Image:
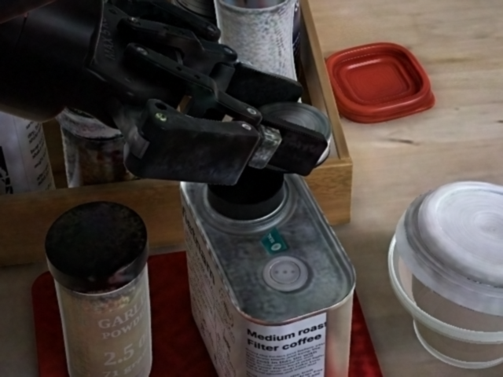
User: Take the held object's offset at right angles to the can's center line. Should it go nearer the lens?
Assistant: Yes
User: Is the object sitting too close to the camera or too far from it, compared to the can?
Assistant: Too far
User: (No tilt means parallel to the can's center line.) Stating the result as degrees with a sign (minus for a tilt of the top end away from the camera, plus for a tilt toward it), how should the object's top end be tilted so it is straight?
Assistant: +6°
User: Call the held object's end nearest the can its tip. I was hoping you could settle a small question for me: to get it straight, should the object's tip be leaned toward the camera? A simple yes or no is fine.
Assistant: No
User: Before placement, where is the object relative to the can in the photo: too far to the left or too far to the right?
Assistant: It's too far to the right.
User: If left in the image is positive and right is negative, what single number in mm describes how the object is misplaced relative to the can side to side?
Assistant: -21.0 mm
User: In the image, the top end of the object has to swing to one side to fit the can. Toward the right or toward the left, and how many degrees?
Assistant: Toward the left, 2°
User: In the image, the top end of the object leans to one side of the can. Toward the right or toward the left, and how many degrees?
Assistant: Toward the right, 2°
